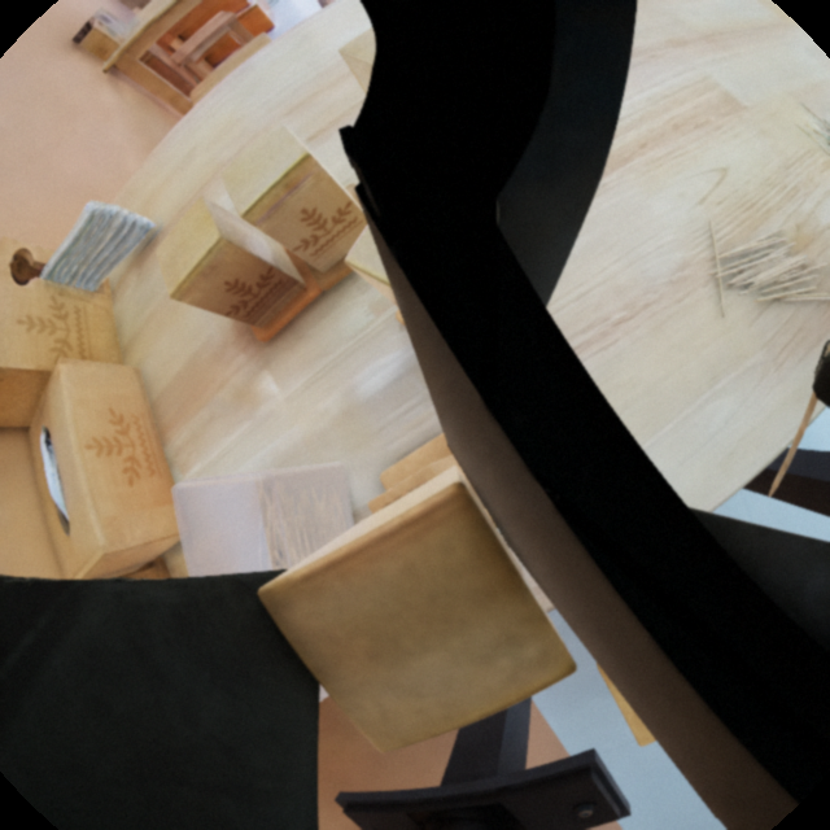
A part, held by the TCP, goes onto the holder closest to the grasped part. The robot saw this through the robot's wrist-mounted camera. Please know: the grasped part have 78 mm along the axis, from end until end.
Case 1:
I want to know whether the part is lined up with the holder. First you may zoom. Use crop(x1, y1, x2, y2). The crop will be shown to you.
crop(260, 430, 610, 780)
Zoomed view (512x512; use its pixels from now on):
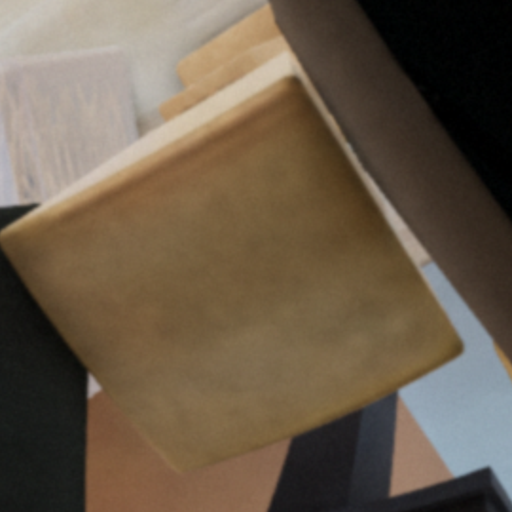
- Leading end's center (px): (260, 165)
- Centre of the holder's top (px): (231, 129)
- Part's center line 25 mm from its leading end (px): (255, 193)
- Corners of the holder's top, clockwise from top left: (154, 107), (250, 47), (314, 151), (213, 204)
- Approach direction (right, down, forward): [0.29, 0.02, 0.96]
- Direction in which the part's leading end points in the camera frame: [0.10, 0.10, 0.99]
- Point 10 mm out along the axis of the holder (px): (219, 139)
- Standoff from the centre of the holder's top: 5.4 mm
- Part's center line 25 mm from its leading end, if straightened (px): (231, 200)
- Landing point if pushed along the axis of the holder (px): (265, 158)

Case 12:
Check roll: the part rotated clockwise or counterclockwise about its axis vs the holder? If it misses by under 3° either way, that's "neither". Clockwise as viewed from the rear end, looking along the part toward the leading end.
neither

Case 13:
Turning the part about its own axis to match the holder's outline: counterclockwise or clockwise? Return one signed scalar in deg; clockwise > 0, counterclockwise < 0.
0

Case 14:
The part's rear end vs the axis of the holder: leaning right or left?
Right

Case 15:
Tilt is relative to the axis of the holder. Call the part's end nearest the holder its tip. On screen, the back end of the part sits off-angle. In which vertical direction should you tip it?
Down

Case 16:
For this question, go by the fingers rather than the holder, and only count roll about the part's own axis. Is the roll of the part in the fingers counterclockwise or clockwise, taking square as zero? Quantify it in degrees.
0°

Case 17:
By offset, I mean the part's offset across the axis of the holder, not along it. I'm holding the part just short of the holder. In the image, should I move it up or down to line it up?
up
